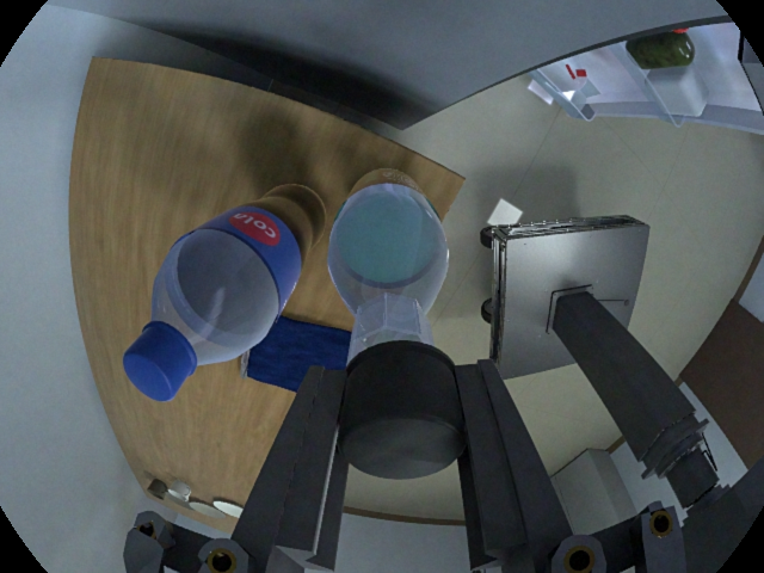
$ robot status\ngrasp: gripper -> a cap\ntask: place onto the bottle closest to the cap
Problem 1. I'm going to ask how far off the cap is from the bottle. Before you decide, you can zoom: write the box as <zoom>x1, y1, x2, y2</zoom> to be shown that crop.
<zoom>320, 280, 560, 520</zoom>
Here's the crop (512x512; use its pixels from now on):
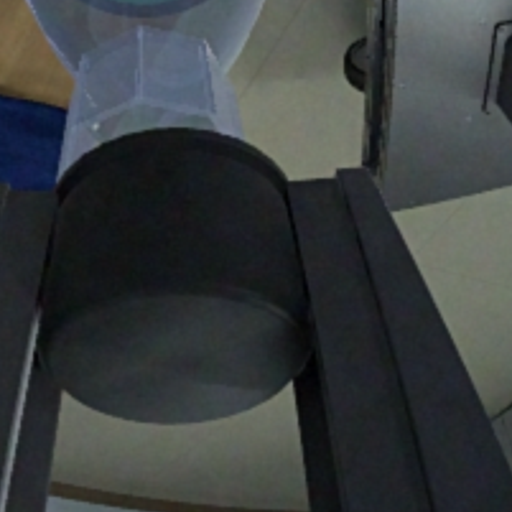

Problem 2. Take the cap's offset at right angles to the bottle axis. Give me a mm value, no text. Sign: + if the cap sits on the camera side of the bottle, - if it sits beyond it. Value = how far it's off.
-1.8

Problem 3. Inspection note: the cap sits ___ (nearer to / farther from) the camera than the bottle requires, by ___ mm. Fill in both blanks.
Farther from, 1.8 mm

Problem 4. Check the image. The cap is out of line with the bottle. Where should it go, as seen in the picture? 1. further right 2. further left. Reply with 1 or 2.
2

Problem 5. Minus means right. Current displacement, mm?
-3.0 mm

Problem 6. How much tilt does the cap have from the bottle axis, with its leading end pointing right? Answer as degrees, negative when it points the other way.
+1
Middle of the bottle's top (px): x=151, y=174
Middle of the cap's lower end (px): x=172, y=225
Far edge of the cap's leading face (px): x=174, y=301
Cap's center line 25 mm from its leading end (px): x=176, y=364
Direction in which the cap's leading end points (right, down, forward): [0.02, -0.45, 0.89]
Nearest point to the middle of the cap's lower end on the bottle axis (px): x=152, y=218
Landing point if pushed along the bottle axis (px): x=169, y=182
